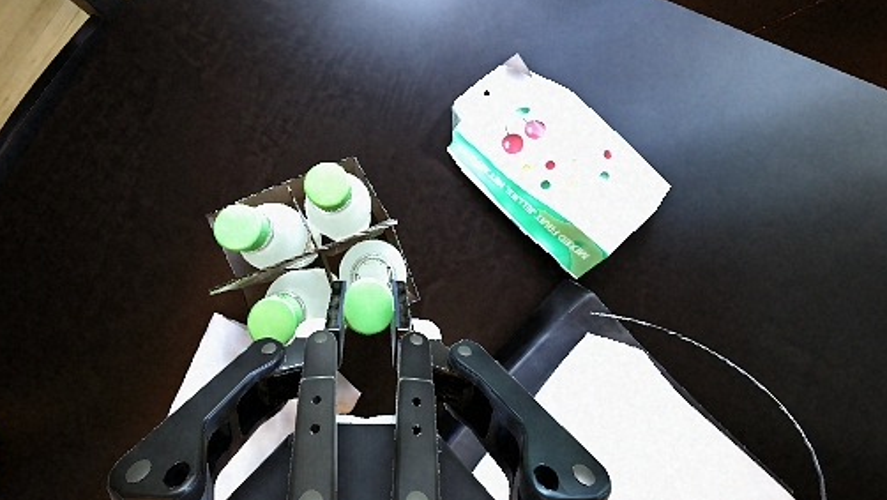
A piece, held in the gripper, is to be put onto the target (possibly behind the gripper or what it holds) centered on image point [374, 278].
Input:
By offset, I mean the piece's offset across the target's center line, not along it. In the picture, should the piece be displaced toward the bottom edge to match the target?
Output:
No

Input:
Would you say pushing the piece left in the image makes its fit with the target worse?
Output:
Yes
